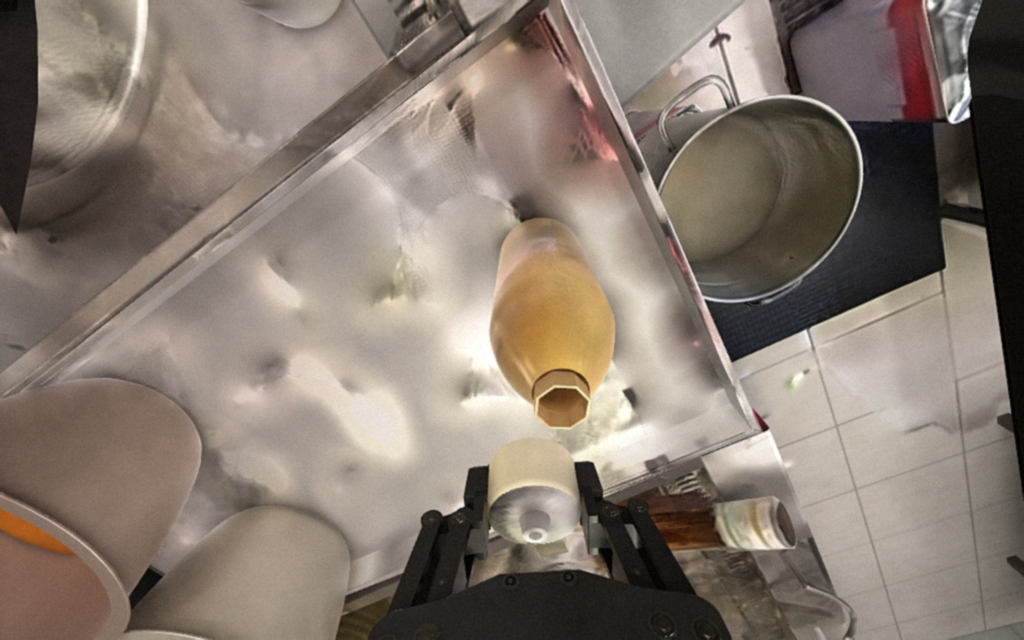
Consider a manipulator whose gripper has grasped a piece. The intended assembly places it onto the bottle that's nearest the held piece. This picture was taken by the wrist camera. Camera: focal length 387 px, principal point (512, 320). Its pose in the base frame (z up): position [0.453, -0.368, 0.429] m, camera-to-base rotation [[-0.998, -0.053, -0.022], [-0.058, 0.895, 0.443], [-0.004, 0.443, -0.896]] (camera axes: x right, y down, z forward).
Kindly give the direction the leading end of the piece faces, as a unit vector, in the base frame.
[0.00, -0.02, -1.00]

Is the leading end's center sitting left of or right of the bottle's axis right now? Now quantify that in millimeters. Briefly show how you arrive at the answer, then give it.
Leading end at (531, 467), bottle at (562, 408)
Gap along the axis ≈ 44.0 mm
Pushed straight on, it lands at (528, 402)
Its miss has a component of 33.6 px left
Scale that way ≈ 1.87 px/mm
Offset = 33.6 / 1.87 = 18.0 mm
Final answer: 18.0 mm left

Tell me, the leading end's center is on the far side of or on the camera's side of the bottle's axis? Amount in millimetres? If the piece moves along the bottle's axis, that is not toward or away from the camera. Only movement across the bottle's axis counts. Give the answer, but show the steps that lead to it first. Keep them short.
Leading end at (531, 467), bottle at (562, 408)
Gap along the axis ≈ 44.0 mm
Pushed straight on, it lands at (528, 402)
Its miss has a component of 9.1 px towards the camera
Scale that way ≈ 1.49 px/mm
Offset = 9.1 / 1.49 = 6.1 mm
Final answer: 6.1 mm to the camera's side

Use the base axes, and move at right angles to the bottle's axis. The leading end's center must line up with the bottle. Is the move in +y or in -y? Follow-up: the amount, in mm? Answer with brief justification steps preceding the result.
Move right ≈ 18.0 mm, along [-0.98, -0.19, 0.00]
Move away from the camera ≈ 6.1 mm, along [-0.19, 0.98, 0.00]
y: 18.0 × -0.19 + 6.1 × 0.98 = 2.6 mm
Final answer: 2.6 mm +y

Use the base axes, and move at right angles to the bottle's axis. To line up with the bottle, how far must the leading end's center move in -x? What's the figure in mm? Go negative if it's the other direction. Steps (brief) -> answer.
Move right ≈ 18.0 mm, along [-0.98, -0.19, 0.00]
Move away from the camera ≈ 6.1 mm, along [-0.19, 0.98, 0.00]
x: 18.0 × -0.98 + 6.1 × -0.19 = -18.8 mm
Final answer: 18.8

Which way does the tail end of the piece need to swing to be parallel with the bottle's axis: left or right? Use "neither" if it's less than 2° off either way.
neither

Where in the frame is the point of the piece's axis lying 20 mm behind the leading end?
(533, 508)

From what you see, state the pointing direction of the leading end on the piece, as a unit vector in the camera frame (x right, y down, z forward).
[0.00, -0.46, 0.89]
